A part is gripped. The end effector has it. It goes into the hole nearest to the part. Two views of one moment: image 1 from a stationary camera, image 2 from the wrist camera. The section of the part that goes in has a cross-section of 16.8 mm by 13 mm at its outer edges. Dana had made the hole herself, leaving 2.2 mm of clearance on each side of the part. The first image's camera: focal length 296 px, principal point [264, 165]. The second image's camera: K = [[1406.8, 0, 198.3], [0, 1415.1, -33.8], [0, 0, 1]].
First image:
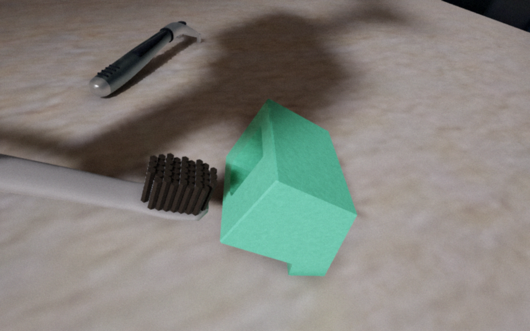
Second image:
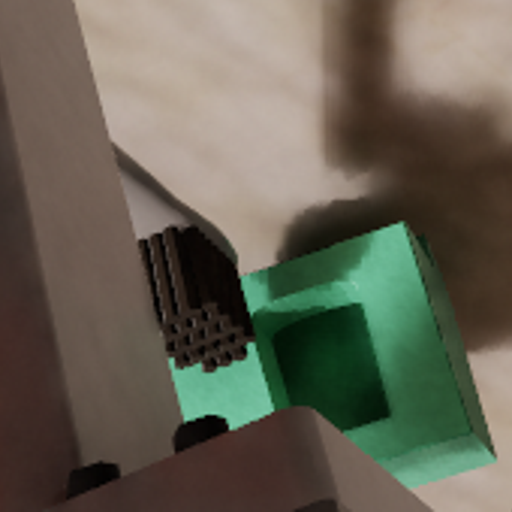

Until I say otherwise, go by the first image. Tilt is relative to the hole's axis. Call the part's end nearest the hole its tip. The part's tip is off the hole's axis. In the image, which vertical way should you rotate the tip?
Down
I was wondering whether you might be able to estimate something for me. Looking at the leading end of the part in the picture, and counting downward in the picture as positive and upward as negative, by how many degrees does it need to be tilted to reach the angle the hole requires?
+11°
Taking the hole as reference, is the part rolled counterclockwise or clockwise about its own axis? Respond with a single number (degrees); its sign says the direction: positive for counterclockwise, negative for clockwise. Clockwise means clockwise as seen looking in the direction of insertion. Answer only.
2
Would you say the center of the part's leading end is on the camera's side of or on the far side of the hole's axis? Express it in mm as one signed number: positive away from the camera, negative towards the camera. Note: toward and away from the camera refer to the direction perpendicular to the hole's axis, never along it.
-2.6
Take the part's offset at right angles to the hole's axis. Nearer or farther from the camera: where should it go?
farther
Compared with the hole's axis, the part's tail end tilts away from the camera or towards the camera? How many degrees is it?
3° away
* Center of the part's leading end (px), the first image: [213, 194]
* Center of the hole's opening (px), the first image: [245, 161]
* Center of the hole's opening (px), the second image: [318, 360]
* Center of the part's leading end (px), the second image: [220, 317]
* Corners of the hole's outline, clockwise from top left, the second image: [245, 309], [353, 273], [396, 415], [281, 451]
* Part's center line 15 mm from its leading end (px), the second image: [176, 279]
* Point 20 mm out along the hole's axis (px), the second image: [284, 330]
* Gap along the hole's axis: 6.6 mm
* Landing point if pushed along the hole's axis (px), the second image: [233, 327]
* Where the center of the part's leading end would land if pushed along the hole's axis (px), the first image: [231, 201]
